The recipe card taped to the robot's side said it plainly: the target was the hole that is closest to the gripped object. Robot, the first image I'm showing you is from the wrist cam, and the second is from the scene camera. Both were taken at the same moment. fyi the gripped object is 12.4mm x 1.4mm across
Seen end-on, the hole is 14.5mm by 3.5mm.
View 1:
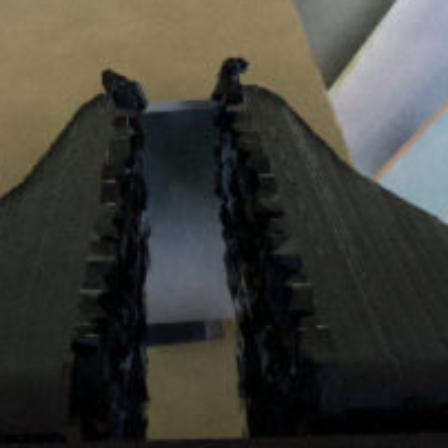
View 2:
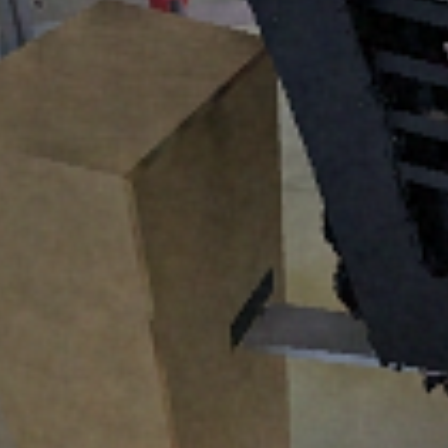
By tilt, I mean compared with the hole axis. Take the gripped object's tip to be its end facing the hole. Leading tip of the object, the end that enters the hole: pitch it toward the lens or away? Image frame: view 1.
Toward the lens
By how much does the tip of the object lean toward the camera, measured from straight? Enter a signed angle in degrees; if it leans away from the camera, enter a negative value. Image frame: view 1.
-7°
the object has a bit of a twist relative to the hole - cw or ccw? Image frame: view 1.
cw
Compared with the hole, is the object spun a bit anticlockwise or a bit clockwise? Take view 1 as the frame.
clockwise
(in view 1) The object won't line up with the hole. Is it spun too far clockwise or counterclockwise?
It's spun 4° too far clockwise.
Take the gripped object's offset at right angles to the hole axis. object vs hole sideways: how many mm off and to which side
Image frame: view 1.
5 mm, right
